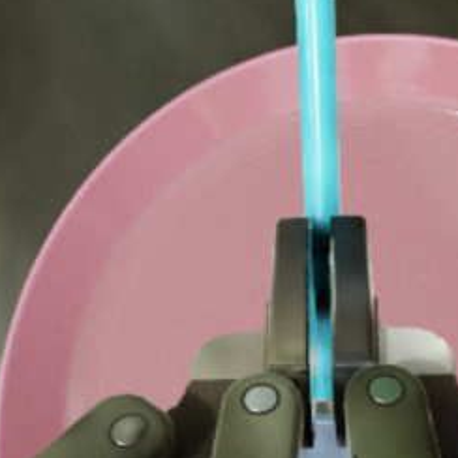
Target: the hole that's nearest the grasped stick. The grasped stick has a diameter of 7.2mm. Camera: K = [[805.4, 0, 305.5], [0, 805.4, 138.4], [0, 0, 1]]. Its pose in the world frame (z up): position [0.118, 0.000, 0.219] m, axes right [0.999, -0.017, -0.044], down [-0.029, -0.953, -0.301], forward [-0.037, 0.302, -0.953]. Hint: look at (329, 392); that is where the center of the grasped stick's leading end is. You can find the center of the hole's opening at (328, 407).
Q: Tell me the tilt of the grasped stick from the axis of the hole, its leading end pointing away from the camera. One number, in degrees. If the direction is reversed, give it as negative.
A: 13

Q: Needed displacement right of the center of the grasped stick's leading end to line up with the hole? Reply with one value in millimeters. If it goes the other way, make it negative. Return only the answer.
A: -0.2

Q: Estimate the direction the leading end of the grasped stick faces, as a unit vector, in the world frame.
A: [0.00, -0.85, -0.53]

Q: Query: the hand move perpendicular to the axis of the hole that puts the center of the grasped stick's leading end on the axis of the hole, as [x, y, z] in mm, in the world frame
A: [-0.1, -1.0, 2.9]

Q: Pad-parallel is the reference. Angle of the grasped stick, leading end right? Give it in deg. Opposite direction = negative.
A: 0

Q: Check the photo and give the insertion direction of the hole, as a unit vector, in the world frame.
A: [0.00, -0.94, -0.33]

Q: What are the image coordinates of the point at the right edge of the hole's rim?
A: (347, 406)

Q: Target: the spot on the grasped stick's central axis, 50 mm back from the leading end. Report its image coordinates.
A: (321, 165)

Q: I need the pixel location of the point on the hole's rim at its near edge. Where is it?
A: (328, 414)

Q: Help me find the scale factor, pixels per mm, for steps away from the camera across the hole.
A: 1.7

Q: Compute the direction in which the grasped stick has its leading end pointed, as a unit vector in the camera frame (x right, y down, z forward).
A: [0.04, 0.97, 0.25]

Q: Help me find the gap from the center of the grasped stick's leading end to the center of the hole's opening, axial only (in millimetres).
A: 2.0 mm

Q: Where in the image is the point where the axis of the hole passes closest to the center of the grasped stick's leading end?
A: (328, 397)

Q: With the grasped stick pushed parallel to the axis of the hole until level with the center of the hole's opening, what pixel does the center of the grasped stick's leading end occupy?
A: (329, 402)
